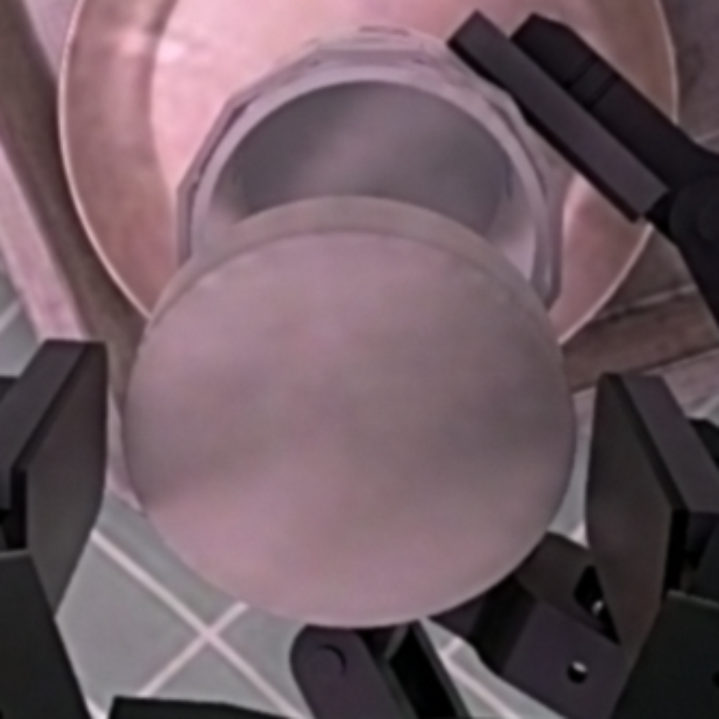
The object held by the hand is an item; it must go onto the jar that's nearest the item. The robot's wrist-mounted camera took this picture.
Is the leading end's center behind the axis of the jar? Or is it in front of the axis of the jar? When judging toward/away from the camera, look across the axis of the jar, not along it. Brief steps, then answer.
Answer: Leading end at [363, 402], jar at [369, 244]
Gap along the axis ≈ 7.0 mm
Pushed straight on, it lands at [363, 381]
Its miss has a component of 136.7 px away from the viewer
Scale that way ≈ 7.42 px/mm
Offset = 136.7 / 7.42 = 18.4 mm
So: behind

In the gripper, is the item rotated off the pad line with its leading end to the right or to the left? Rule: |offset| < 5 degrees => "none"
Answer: none

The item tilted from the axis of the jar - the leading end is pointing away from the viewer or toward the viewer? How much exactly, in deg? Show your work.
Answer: If it were straight, the item would be seen about 23° from end-on
It's seen about 31° from end-on
Its back end leans 31 - 23 = 8° away from the viewer, so its leading end points toward the viewer
So: toward, 8 degrees
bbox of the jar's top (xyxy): [193, 66, 549, 410]
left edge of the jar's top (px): [188, 243]
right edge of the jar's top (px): [551, 245]
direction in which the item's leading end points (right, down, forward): [0.04, -0.35, 0.94]
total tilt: 8 degrees
